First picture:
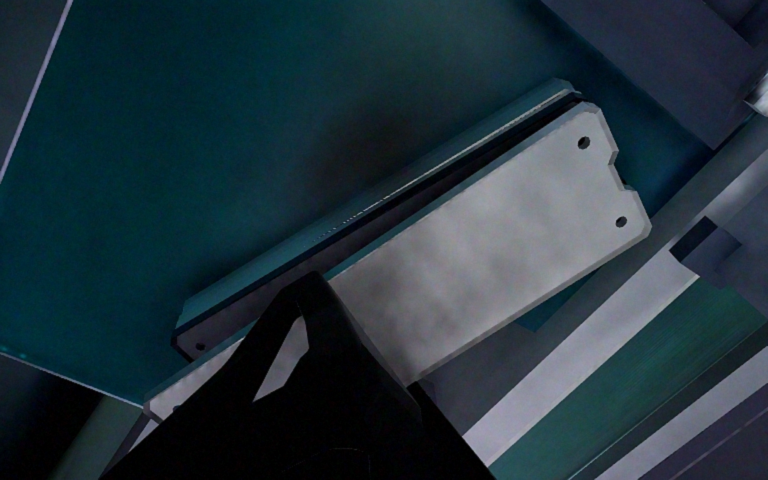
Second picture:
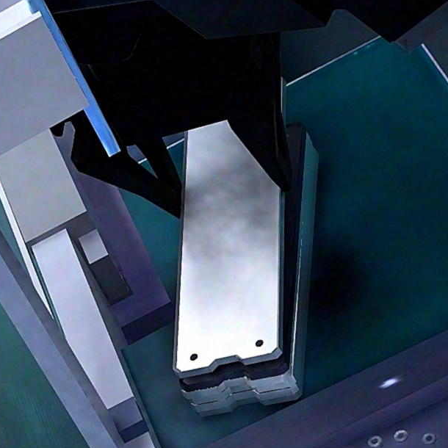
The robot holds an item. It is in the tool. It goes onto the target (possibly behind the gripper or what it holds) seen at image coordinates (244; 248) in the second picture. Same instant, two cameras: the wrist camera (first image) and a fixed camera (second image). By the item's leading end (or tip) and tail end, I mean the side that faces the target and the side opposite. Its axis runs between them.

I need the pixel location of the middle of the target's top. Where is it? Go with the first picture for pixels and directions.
(394, 281)
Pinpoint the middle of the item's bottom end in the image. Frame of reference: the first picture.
(396, 311)
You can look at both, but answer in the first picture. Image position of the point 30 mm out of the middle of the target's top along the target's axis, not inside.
(399, 337)
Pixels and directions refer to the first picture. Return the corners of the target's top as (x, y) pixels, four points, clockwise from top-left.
(164, 339), (583, 89), (643, 218), (256, 420)
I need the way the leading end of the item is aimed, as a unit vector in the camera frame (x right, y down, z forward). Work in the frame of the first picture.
[-0.18, -0.45, 0.87]
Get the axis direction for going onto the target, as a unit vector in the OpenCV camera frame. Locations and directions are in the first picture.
[-0.04, -0.51, 0.86]
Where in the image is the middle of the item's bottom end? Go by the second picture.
(233, 223)
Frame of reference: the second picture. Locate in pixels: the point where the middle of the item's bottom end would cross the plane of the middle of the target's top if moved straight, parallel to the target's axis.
(246, 248)
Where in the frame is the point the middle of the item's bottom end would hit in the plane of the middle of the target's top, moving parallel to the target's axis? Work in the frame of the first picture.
(393, 279)
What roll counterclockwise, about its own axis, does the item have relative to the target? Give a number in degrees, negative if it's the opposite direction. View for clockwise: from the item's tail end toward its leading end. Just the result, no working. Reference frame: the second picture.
0
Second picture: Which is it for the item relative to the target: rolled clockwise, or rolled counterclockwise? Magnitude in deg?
0 degrees
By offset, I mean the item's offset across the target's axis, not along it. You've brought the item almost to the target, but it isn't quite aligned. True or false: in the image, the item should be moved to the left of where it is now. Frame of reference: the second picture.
True
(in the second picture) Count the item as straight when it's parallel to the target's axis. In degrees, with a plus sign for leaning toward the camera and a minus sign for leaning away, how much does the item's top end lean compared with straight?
+7°
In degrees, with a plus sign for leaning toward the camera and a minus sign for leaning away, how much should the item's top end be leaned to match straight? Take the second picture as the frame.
-7°
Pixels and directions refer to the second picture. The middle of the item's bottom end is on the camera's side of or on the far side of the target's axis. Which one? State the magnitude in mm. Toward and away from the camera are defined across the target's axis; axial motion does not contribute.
0 mm
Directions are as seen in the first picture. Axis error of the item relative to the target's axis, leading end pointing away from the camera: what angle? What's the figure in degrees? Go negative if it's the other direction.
+2
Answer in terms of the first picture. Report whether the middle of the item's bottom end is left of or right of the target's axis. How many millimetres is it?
0 mm
